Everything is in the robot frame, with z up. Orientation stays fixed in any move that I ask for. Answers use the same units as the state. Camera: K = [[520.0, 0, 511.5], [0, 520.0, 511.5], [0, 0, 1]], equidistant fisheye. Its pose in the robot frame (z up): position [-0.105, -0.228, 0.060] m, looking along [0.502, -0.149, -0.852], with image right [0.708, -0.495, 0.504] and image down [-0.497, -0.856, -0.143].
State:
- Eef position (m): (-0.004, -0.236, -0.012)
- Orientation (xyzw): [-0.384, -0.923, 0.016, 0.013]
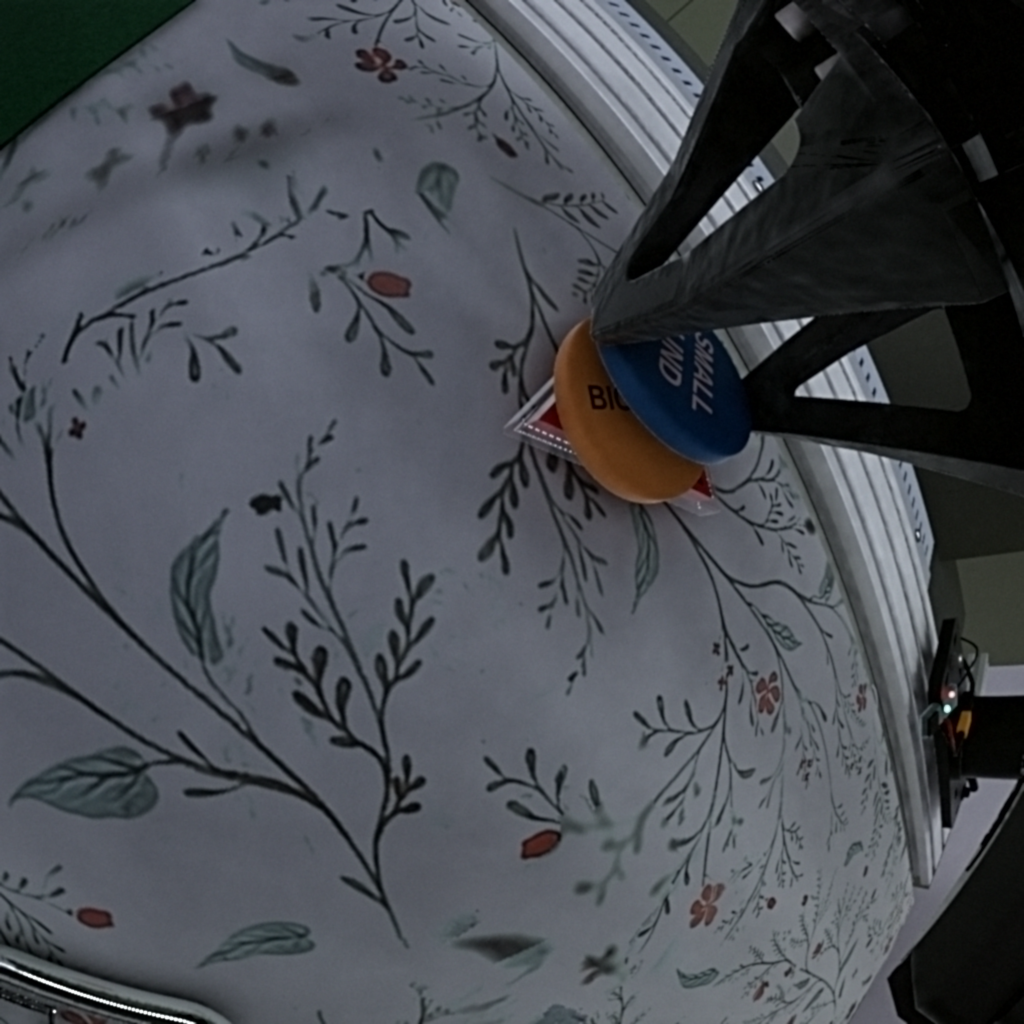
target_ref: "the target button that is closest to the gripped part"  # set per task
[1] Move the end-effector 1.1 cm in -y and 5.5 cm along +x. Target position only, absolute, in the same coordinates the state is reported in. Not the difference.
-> (0.051, -0.247, -0.012)
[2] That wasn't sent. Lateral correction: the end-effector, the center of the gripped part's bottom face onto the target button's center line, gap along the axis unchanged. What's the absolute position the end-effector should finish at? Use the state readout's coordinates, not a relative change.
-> (-0.008, -0.240, -0.012)
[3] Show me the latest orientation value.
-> [-0.384, -0.923, 0.016, 0.013]
